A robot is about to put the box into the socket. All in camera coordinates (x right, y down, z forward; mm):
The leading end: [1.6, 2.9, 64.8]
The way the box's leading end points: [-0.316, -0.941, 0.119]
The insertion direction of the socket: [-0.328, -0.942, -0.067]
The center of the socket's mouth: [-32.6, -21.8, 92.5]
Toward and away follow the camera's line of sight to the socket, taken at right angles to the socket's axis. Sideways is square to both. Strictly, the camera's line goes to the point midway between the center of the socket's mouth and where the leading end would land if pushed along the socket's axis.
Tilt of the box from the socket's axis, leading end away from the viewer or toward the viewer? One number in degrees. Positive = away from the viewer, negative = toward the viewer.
10
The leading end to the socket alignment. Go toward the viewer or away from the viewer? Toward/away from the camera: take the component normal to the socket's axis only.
Away
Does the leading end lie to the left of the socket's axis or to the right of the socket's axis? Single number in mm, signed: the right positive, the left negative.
20
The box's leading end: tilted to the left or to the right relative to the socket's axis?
Right
